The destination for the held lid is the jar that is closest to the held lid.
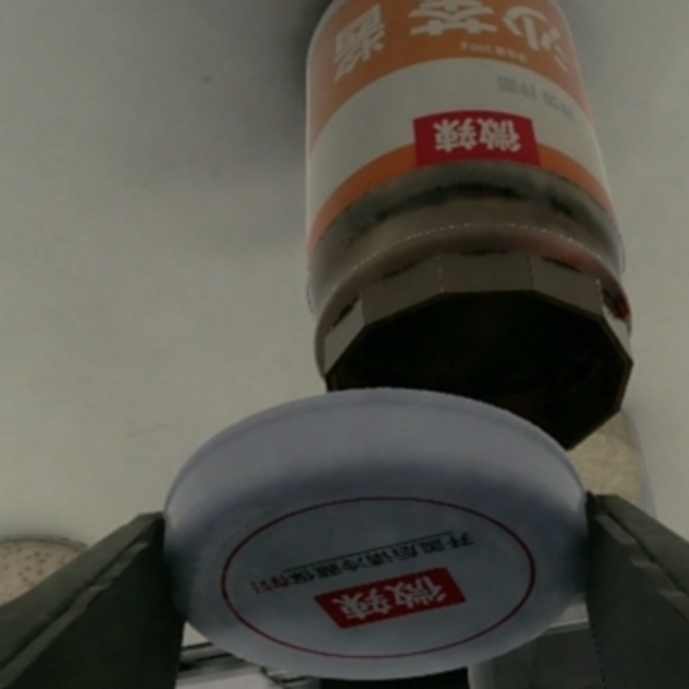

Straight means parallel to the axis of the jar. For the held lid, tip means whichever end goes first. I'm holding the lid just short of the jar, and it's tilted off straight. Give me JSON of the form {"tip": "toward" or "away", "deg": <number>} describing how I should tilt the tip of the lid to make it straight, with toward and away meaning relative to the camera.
{"tip": "toward", "deg": 4}

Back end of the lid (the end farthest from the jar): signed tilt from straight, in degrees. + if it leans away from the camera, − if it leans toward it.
-4°

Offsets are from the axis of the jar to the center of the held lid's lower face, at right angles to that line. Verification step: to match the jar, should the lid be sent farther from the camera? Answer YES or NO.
YES

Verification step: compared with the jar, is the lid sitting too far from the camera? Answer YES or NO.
NO

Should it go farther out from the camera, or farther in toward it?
Farther out from the camera, 14 mm.

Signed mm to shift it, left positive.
-18 mm

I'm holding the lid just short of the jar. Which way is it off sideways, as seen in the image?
Left.

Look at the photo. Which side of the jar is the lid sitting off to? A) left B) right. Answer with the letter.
A
